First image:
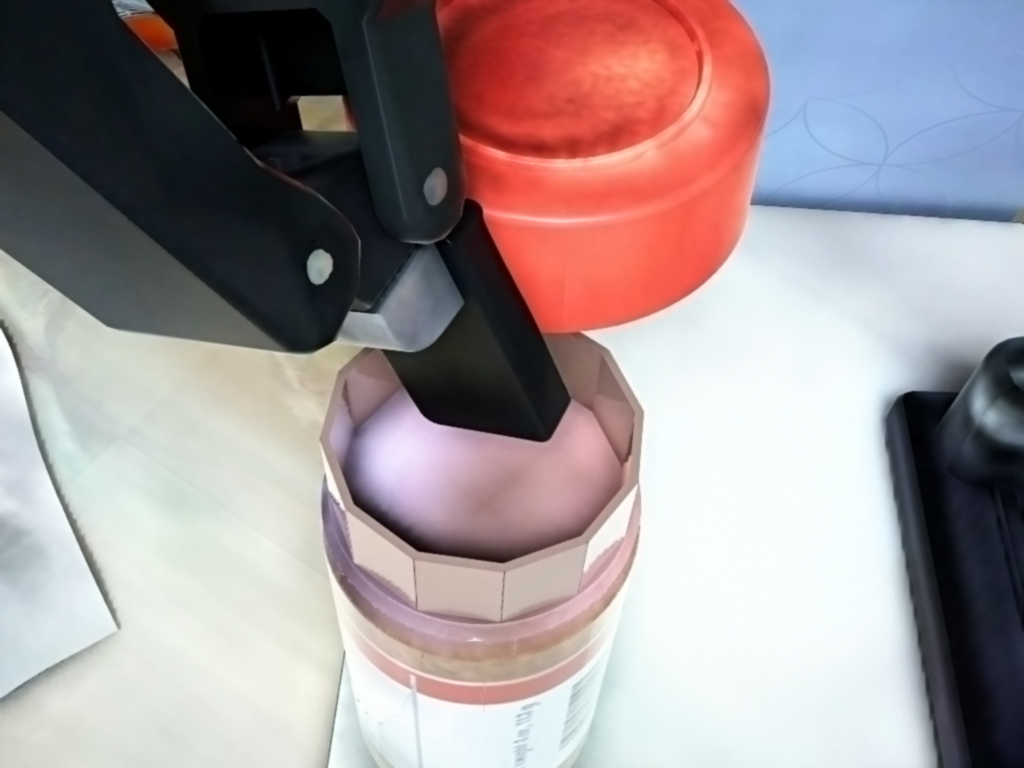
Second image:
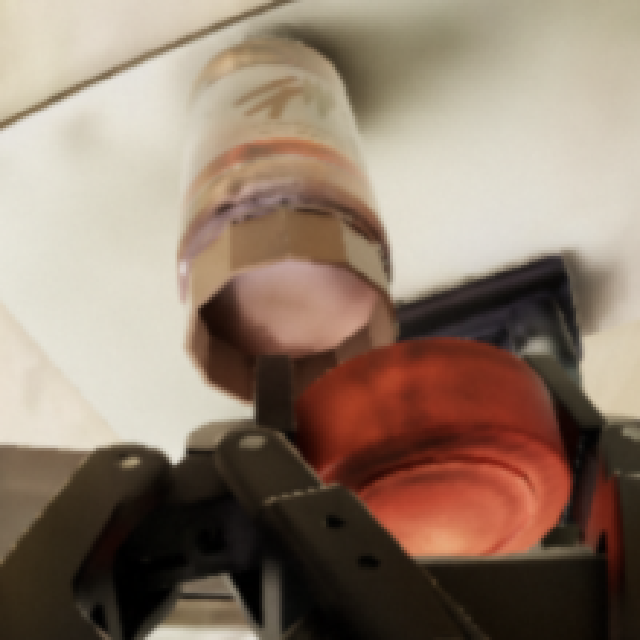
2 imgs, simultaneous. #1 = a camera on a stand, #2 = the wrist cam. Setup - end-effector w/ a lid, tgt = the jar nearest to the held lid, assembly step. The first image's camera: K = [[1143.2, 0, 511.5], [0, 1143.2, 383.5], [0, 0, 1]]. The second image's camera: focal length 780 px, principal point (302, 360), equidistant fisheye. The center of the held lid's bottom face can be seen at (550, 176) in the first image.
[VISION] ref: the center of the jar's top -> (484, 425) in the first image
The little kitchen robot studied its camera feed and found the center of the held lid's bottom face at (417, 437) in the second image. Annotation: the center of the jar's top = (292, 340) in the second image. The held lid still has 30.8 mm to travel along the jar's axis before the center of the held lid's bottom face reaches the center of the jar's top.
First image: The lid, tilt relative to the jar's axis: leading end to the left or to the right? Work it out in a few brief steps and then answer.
Leading end at (550, 176)
20 mm back along its center line: (555, 61)
If it were straight, that would be at (561, 59)
The difference has a component of 5.2 px to the left
At about 8.01 px/mm, that's 5.2 / 8.01 = 0.6 mm
Its tail end leans asin(0.6 / 20) = 2° that way, so its leading end points to the right
Final answer: Right
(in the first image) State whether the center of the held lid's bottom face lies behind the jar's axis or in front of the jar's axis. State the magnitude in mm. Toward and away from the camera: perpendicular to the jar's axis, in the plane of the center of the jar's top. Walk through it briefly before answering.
The first image: leading end at (550, 176), jar at (484, 425)
The second image: leading end at (417, 437), jar at (292, 340)
Let g be the gap along the axis, d the offset away from the first image's camera, and s the offset to the right in the first image
s ≈ 7.4 mm
In the first image it looks 34.9 mm out along the axis: 0.55 g + 0.83 d - 0.03 s = 34.9
In the second image it looks 22.1 mm out along the axis: 0.7 g - 0.21 d + 0.68 s = 22.1
Solving: g = 30.9 mm, d = 21.8 mm
Final answer: 21.8 mm behind
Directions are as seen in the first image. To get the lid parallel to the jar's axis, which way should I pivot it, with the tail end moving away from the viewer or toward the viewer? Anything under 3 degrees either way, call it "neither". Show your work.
Leading end at (550, 176)
20 mm back along its center line: (555, 61)
If it were straight, that would be at (561, 59)
The difference has a component of 2.3 px toward the viewer
At about 5.16 px/mm, that's 2.3 / 5.16 = 0.4 mm
Its tail end leans asin(0.4 / 20) = 1° that way, so its leading end points away from the viewer
Final answer: neither
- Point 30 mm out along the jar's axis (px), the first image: (488, 296)
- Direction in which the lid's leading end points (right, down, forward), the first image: [0.00, 0.57, 0.82]
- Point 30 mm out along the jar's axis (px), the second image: (303, 445)
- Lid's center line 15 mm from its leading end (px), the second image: (429, 498)
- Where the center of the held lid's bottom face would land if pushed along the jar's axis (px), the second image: (392, 331)
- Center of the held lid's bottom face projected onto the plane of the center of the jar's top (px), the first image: (538, 316)
